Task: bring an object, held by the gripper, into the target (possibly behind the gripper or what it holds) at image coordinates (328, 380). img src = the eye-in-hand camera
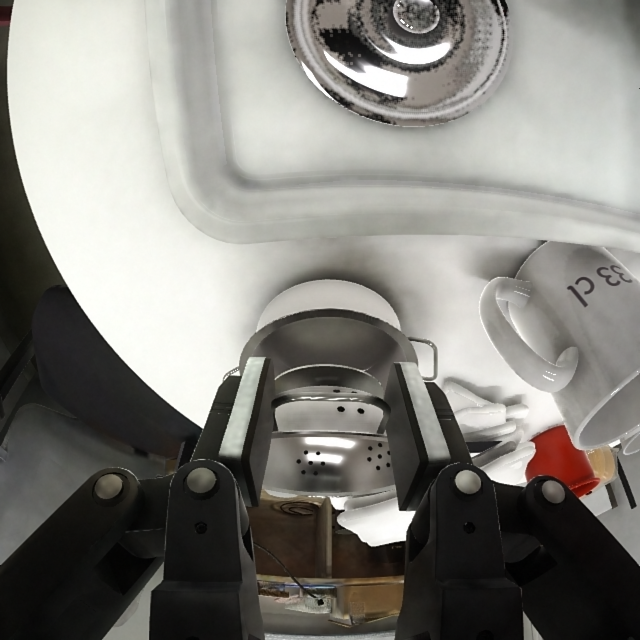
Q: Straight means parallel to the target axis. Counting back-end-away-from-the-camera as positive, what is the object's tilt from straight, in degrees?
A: 8 degrees

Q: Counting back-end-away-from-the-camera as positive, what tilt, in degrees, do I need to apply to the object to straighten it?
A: -8 degrees

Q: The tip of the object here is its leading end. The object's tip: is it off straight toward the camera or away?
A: Toward, by 8°.

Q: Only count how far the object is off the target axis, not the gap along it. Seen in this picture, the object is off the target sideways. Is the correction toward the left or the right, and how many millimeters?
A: Toward the right, 1.2 mm

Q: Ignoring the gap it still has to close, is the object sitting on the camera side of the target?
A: Yes

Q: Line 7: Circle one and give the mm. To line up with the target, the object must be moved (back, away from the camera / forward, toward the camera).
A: Back, away from the camera, 10.5 mm
